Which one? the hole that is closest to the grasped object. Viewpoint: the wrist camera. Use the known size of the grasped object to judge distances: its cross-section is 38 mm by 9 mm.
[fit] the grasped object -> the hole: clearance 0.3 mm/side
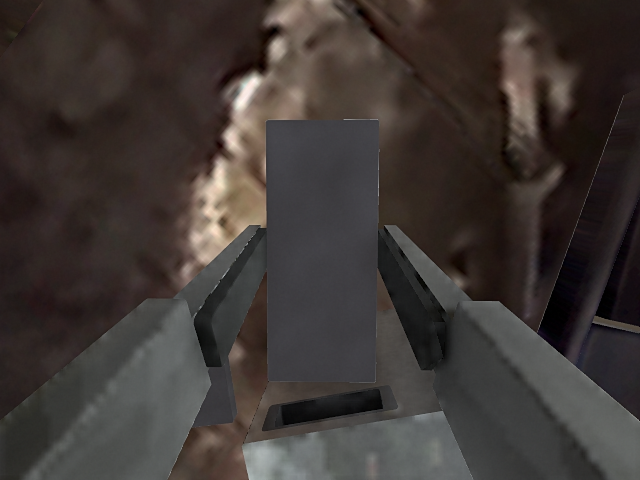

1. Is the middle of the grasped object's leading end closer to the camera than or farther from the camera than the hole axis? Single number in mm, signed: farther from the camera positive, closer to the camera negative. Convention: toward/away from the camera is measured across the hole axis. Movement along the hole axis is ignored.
+2.0
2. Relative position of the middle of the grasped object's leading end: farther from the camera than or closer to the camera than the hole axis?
Farther
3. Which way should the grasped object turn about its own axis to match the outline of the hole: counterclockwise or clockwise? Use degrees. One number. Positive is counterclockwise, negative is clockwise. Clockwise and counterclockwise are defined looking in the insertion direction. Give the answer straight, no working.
-1
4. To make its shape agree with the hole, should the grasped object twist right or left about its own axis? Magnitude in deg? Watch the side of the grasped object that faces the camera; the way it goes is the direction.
Left, 1 degree
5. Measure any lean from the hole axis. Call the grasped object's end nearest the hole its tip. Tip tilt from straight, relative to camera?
2° away from the camera.
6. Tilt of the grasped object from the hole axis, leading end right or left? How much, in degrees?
Left, 12 degrees
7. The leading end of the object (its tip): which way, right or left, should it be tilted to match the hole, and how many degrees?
Right, 12°
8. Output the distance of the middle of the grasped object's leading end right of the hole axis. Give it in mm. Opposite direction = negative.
-0.2
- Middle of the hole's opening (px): (328, 406)
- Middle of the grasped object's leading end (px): (321, 375)
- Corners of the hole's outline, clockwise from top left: (279, 405), (379, 388), (385, 408), (273, 427)
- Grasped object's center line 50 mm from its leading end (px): (322, 239)
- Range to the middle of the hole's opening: 10.1 cm
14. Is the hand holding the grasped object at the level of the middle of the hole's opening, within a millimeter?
No
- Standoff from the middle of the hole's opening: 10.7 mm
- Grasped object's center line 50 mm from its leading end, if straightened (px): (293, 242)
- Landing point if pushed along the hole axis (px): (327, 403)
